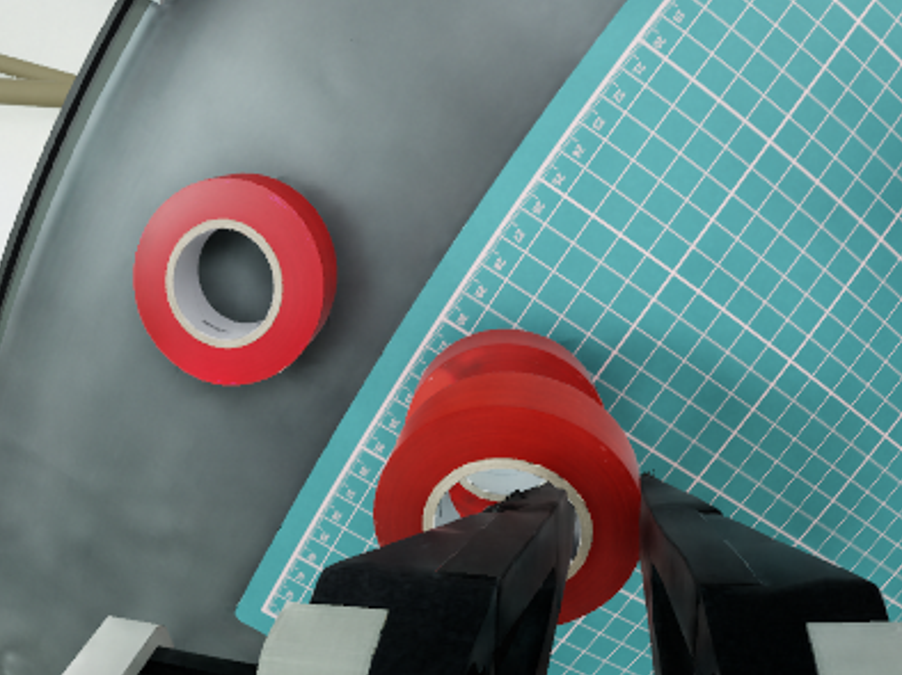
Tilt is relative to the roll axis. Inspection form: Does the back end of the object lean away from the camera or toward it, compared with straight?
The back end leans 4° away from the camera.
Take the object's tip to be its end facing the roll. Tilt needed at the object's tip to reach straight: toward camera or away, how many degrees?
Away, 4°
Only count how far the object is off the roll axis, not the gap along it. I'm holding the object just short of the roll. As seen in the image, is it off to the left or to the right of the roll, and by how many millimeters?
To the right, 2 mm
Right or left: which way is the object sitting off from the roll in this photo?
right
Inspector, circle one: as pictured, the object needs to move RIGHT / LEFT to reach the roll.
Left
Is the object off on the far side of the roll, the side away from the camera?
No
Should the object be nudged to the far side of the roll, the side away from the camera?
Yes
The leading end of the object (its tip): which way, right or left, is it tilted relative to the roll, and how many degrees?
Right, 6°
